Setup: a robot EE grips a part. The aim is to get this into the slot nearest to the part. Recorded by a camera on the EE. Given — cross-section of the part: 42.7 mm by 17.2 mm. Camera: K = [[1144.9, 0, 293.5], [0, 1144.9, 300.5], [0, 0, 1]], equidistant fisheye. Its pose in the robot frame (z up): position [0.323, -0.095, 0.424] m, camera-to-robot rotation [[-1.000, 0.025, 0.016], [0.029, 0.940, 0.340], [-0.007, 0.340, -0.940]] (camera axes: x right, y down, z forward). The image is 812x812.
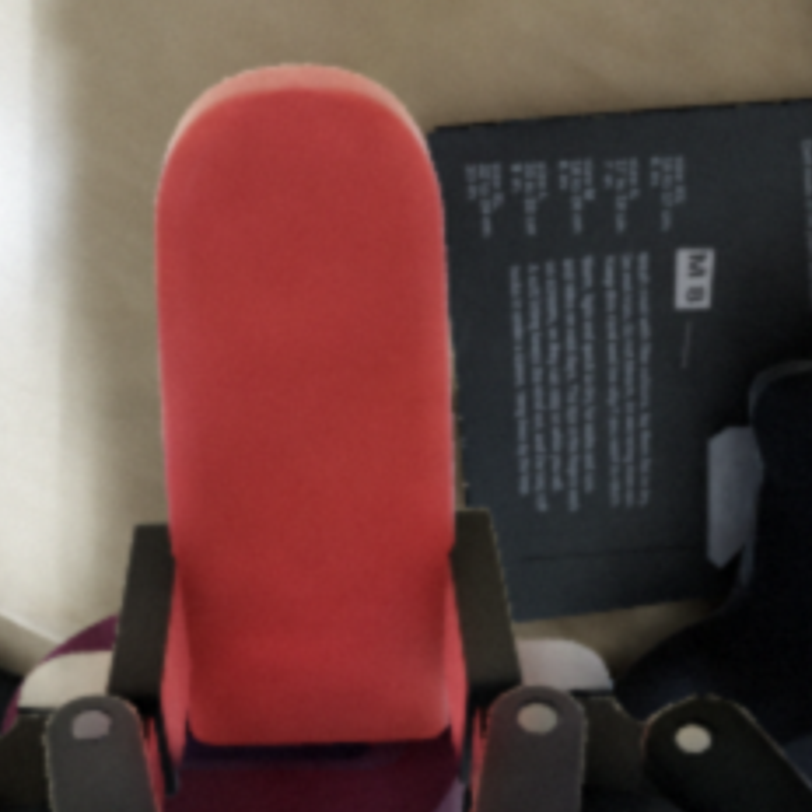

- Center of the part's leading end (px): (318, 705)
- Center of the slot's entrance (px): (232, 716)
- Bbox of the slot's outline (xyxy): [88, 674, 376, 760]
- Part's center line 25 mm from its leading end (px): (315, 598)
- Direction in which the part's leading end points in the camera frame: [0.03, 0.88, 0.47]
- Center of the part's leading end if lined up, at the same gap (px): (231, 709)
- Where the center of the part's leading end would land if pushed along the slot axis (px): (318, 713)

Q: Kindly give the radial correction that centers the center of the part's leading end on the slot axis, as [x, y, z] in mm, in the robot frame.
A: [14.5, 0.0, 0.6]

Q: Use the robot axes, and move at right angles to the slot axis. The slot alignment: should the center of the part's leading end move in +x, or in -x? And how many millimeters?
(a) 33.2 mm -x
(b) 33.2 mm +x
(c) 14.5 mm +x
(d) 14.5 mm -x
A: c

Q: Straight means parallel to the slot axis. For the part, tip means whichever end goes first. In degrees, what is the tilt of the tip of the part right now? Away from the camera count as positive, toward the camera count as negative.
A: +8°

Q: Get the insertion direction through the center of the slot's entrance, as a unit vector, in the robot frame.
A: [0.00, 1.00, 0.00]

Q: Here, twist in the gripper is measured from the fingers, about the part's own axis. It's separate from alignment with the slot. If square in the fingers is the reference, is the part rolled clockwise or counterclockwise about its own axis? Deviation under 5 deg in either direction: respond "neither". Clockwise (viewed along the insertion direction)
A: neither

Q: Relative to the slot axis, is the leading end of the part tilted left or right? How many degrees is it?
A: 1 deg right
